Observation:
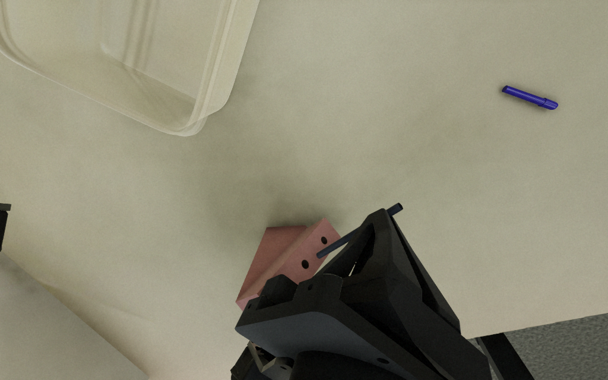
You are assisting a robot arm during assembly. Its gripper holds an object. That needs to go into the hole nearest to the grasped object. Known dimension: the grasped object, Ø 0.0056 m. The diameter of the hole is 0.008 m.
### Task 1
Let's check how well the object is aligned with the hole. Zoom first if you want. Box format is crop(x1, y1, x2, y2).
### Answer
crop(270, 200, 370, 300)
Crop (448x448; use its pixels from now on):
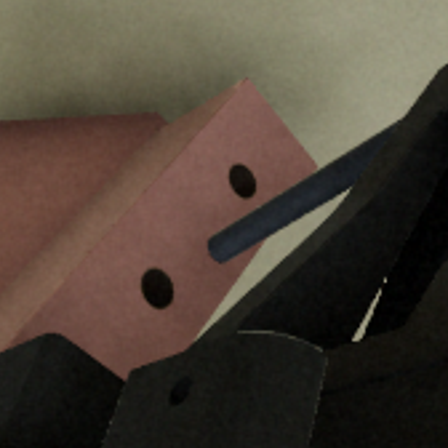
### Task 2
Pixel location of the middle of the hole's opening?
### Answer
[157, 288]
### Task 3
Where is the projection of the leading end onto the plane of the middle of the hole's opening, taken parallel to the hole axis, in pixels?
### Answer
[140, 284]
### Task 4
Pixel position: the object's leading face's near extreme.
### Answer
[208, 253]
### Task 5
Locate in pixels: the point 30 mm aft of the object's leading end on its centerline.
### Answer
[332, 180]
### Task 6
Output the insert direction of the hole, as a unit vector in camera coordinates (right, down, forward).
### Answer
[-0.59, 0.46, 0.66]
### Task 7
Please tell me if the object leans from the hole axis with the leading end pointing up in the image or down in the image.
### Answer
down
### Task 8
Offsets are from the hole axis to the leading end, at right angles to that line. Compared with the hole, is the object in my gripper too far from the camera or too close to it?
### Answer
It's too close to the camera.
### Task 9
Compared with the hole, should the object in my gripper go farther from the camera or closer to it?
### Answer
It should go farther from the camera.
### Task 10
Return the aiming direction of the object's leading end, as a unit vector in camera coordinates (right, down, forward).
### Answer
[-0.64, 0.55, 0.53]
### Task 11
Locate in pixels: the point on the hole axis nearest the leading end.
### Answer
[235, 254]
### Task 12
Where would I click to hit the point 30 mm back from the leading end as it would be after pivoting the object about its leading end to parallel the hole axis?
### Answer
[326, 200]
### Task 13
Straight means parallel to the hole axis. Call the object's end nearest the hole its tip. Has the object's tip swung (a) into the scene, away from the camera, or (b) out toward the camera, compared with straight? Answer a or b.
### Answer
b
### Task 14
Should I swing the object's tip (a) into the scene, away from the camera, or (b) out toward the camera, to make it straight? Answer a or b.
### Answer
a
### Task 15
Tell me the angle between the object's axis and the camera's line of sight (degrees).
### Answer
52°
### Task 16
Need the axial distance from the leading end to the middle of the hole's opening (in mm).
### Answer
25 mm
